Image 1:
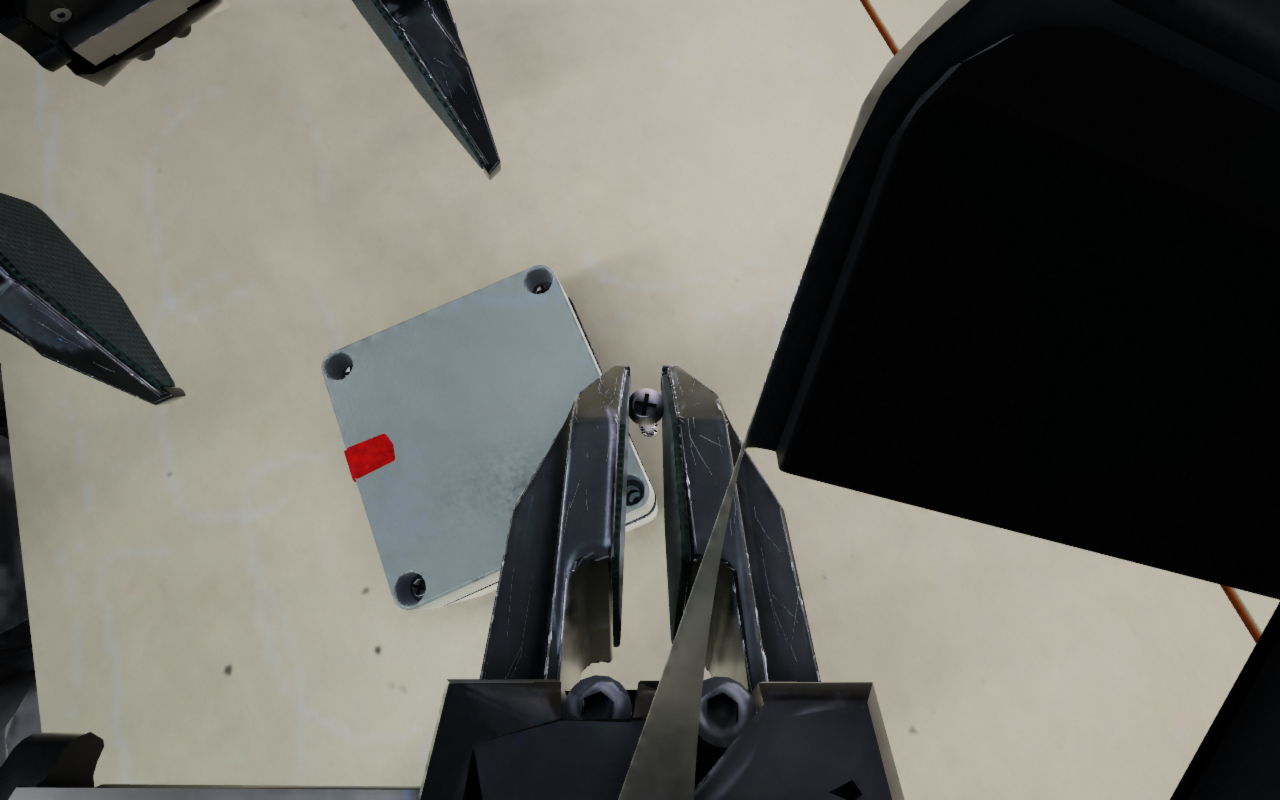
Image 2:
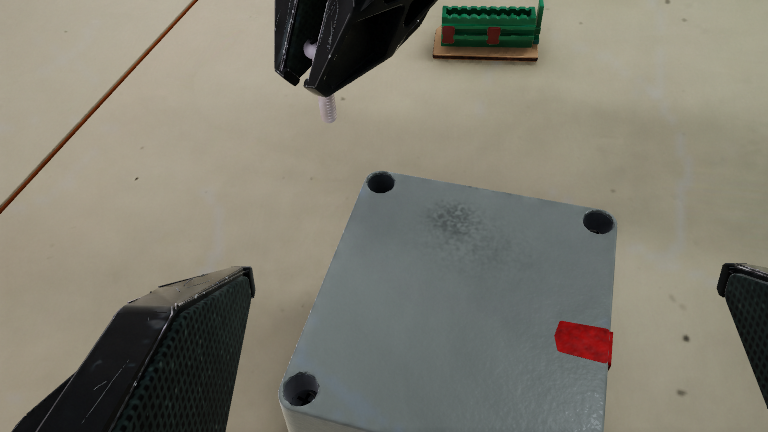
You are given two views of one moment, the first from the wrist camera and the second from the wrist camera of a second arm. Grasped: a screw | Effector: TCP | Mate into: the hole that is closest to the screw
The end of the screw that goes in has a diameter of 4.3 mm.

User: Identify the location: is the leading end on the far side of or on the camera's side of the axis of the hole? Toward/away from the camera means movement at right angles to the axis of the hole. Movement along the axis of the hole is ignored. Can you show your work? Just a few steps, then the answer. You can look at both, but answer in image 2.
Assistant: Leading end at (329, 119), hole at (380, 182)
Gap along the axis ≈ 29.1 mm
Pushed straight in, it lands at (340, 193)
Its miss has a component of 6.6 px towards the camera
Scale that way ≈ 2.48 px/mm
Offset = 6.6 / 2.48 = 2.7 mm
Answer: camera's side
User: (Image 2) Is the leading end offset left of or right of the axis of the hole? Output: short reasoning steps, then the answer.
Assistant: Leading end at (329, 119), hole at (380, 182)
Gap along the axis ≈ 29.1 mm
Pushed straight in, it lands at (340, 193)
Its miss has a component of 41.6 px left
Scale that way ≈ 3.36 px/mm
Offset = 41.6 / 3.36 = 12.4 mm
Answer: left
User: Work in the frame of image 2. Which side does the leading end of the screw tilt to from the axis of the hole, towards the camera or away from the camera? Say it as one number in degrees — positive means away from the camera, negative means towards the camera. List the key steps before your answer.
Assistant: If it were straight, the screw would be seen about 49° from end-on
It's seen about 50° from end-on
Its top leans 50 - 49 = 1° away from the camera, so its leading end points towards the camera
Answer: -1
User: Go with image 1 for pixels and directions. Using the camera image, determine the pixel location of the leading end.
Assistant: (649, 428)
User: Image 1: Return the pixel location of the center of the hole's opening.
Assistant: (629, 490)
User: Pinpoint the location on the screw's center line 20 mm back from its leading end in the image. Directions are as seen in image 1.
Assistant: (646, 409)
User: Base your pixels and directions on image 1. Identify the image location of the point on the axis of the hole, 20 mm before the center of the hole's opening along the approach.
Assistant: (622, 481)
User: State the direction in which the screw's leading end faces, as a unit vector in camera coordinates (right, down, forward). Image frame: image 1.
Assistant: [0.05, 0.24, 0.97]
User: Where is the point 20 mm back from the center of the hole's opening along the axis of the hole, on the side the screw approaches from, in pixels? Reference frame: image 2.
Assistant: (377, 133)
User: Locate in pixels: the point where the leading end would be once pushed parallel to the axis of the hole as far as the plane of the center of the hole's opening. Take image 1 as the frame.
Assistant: (654, 450)
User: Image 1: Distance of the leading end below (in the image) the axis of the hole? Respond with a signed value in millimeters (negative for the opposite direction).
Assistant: -10.7
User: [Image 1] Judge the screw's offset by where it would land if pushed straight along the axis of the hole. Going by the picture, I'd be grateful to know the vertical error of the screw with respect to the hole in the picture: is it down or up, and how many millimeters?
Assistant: Up, 10.7 mm
